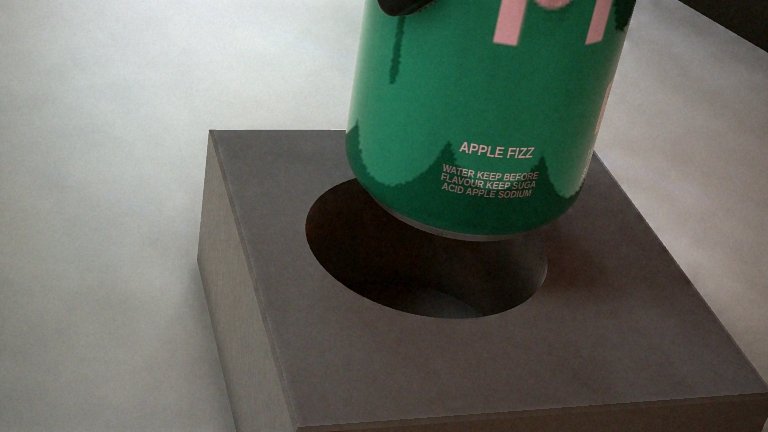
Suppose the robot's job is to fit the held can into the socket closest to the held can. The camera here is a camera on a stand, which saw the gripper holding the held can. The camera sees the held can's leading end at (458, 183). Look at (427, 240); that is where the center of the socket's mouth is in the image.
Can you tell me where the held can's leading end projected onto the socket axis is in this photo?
(434, 207)

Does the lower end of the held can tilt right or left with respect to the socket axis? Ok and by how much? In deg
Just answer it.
right, 1°

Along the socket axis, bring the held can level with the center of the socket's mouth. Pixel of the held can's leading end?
(451, 215)

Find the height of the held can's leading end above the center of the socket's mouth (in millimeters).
9.4 mm

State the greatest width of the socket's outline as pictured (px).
246 px

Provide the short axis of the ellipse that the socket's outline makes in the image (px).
138 px

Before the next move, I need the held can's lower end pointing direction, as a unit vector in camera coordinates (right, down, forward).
[-0.14, 0.80, 0.58]

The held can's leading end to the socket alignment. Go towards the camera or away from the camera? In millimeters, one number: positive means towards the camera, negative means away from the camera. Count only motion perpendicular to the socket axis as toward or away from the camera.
12.9

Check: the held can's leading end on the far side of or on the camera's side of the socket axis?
far side

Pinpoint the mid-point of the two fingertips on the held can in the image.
(545, 1)

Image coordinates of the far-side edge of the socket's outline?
(441, 178)

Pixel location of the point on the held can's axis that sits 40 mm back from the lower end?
(490, 35)

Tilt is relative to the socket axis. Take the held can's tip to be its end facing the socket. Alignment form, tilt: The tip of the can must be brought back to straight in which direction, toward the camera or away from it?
The tip must be brought back 2° toward the camera.

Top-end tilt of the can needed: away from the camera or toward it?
The top end needs tilting 2° away from the camera.
